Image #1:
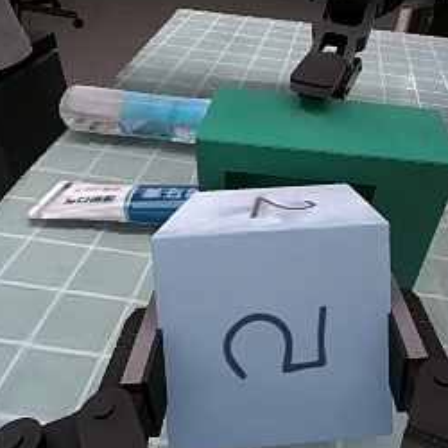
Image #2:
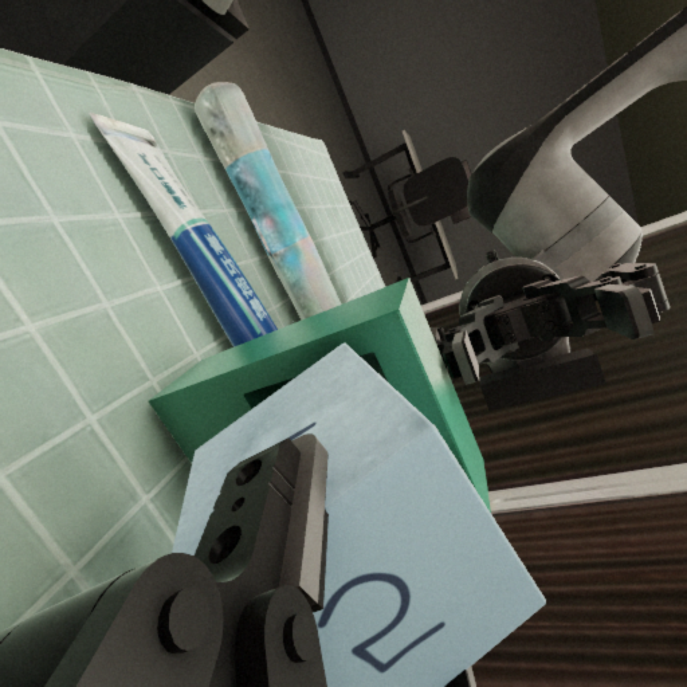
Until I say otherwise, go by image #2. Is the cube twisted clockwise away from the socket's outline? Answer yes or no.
No

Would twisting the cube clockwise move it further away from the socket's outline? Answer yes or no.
No

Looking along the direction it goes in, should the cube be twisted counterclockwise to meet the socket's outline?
No.

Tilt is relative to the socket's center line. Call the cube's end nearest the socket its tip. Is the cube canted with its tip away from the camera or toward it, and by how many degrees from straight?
Tip away from the camera, 20°

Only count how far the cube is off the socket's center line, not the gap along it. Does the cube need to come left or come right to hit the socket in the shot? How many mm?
Right, 3.0 mm

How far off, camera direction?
7.7 mm too close to the camera.

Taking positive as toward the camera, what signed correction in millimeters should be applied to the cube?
-7.7 mm

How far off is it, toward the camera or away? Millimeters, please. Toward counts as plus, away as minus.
+7.7 mm

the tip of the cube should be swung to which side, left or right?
right

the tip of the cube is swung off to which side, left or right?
left
